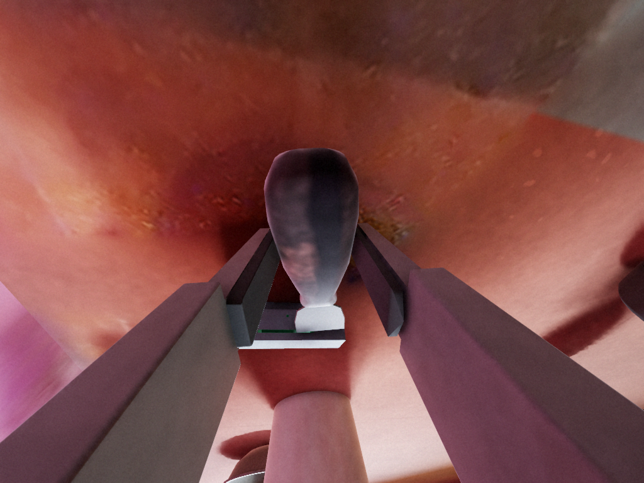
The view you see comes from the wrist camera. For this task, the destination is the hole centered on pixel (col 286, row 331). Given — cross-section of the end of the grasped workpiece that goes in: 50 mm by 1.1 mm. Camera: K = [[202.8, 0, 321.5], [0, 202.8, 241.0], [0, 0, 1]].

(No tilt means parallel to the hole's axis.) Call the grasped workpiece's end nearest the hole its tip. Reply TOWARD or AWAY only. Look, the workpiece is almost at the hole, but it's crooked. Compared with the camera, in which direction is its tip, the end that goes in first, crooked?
AWAY

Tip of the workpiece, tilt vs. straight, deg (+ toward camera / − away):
-9°

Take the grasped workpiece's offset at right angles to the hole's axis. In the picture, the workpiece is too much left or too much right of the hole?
Too much right

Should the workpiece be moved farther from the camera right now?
No

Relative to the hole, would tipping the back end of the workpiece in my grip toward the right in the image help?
Yes
